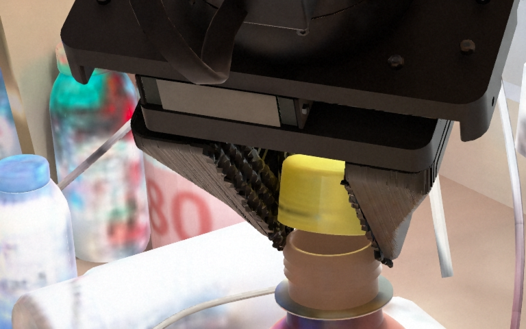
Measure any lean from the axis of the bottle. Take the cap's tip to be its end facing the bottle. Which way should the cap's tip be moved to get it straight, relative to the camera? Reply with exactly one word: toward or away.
away
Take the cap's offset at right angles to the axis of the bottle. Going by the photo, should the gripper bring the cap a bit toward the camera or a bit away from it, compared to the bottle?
A bit away from the camera, 3.4 mm.
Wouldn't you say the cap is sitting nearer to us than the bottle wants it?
Yes
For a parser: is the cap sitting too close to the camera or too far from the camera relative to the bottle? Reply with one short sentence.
It is too close to the camera.
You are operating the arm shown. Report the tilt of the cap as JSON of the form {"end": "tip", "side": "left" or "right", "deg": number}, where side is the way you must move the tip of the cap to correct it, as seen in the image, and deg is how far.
{"end": "tip", "side": "right", "deg": 6.8}
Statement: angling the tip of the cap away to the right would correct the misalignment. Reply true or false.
true
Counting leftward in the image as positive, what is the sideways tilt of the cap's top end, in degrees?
-6.8°
